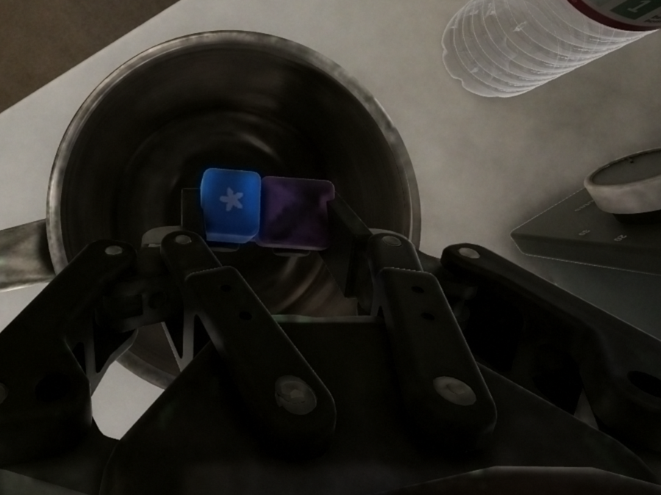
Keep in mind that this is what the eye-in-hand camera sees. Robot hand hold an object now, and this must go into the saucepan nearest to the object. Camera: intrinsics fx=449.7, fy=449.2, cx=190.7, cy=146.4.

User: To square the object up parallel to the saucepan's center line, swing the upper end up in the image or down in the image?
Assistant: down
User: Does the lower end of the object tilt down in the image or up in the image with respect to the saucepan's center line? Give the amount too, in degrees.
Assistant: down, 8.7 degrees
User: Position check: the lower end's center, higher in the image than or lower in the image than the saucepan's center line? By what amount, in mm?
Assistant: lower, 8.4 mm
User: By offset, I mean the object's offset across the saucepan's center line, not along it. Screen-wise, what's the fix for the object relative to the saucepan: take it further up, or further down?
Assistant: Take it further up on the screen.
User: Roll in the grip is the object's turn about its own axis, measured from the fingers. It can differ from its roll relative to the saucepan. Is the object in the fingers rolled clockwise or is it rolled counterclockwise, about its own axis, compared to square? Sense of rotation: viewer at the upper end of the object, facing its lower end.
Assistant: clockwise
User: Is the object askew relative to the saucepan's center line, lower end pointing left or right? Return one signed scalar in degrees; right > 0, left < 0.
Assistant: -3.8
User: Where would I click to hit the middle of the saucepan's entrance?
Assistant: [232, 201]
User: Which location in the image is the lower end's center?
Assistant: [253, 221]
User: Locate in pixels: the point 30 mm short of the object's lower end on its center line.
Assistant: [268, 204]
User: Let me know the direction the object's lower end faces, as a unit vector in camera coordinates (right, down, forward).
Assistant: [-0.05, 0.35, 0.93]
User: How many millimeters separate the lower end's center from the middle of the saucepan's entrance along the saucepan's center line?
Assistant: Can't tell exactly from nearly end-on: roughly 0 to 8 mm. A side view would help.
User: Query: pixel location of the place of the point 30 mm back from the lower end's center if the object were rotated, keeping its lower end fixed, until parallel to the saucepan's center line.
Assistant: [263, 217]
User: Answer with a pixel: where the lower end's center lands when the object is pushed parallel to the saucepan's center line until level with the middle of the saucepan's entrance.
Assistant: [252, 221]
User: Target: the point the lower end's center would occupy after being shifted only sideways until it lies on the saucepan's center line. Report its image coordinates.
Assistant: [232, 200]
